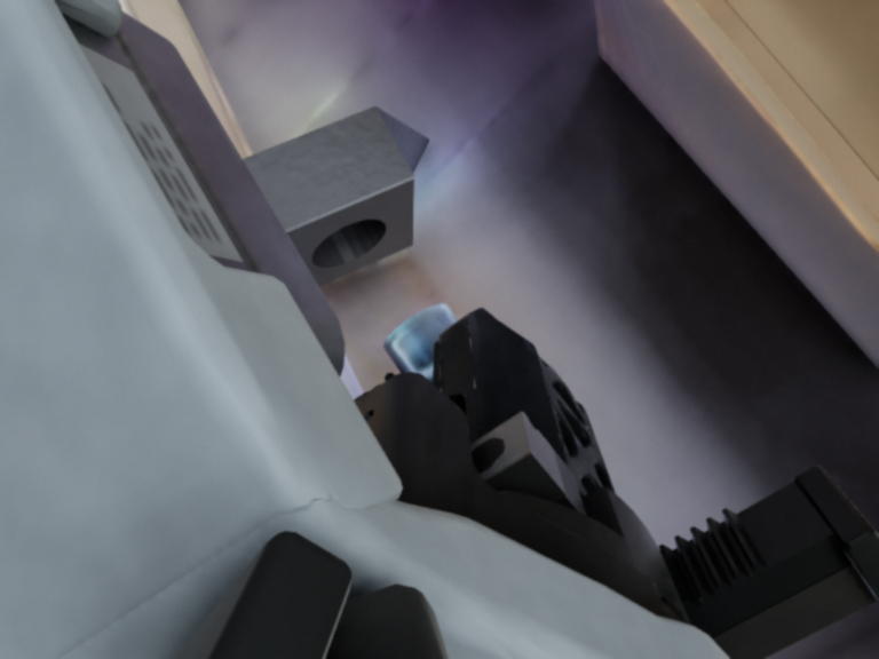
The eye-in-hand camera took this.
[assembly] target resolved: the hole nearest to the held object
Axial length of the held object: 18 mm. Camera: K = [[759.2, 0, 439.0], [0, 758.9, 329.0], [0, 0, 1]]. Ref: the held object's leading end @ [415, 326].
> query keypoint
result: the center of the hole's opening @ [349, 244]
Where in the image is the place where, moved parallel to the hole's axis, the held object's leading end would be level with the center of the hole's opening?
[367, 234]
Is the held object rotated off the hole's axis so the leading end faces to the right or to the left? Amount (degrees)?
left, 6.9 deg
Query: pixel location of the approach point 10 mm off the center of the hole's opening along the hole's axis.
[367, 279]
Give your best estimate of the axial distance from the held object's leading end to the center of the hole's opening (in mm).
25.7 mm
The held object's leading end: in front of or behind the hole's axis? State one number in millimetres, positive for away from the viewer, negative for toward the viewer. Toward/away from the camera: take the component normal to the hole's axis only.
-0.2
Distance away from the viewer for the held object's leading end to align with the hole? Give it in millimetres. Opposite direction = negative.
0.2
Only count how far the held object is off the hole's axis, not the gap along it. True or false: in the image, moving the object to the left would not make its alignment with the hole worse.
True
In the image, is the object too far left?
No
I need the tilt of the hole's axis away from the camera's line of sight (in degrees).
65.0 deg
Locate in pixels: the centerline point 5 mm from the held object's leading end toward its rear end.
[427, 344]
